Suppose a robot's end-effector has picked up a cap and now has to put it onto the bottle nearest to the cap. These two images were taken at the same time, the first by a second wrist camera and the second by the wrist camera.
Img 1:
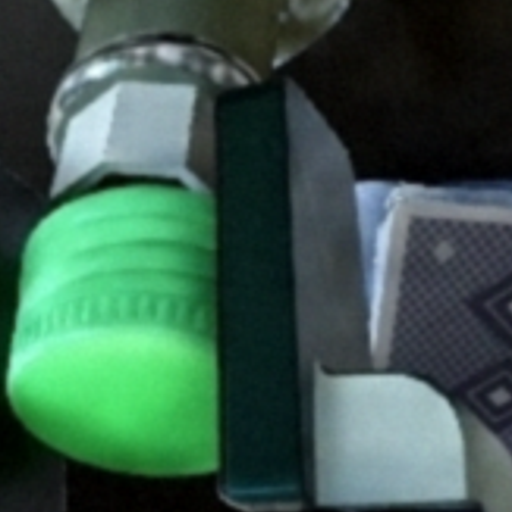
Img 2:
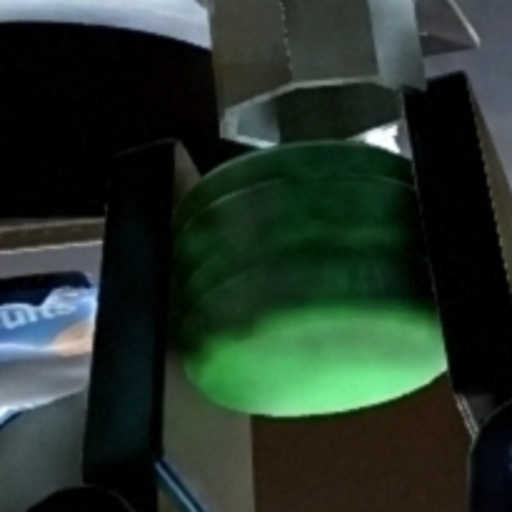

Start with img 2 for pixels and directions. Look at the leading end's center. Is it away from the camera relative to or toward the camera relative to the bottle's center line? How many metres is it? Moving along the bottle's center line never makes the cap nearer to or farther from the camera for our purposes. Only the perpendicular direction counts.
0.003 m away
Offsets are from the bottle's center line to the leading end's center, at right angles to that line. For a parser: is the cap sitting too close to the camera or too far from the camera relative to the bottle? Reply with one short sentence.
It is too far from the camera.
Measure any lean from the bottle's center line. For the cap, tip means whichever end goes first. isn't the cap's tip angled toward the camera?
no
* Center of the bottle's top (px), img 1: (142, 238)
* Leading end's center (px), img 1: (159, 259)
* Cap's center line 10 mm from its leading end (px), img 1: (151, 346)
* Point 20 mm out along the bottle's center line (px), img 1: (117, 379)
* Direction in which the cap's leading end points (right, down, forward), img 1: [0.12, -0.76, 0.64]
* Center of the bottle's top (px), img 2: (323, 115)
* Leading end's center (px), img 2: (303, 199)
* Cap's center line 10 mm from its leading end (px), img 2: (316, 296)
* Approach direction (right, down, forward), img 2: [-0.13, -0.93, 0.35]
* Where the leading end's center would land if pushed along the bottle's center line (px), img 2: (294, 129)
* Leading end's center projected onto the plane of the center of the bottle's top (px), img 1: (167, 213)
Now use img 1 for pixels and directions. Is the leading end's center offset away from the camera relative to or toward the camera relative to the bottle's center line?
Toward
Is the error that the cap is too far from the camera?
No
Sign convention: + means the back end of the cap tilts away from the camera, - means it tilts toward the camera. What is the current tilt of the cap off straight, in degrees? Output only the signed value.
+12
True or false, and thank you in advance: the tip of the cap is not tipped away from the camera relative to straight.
True
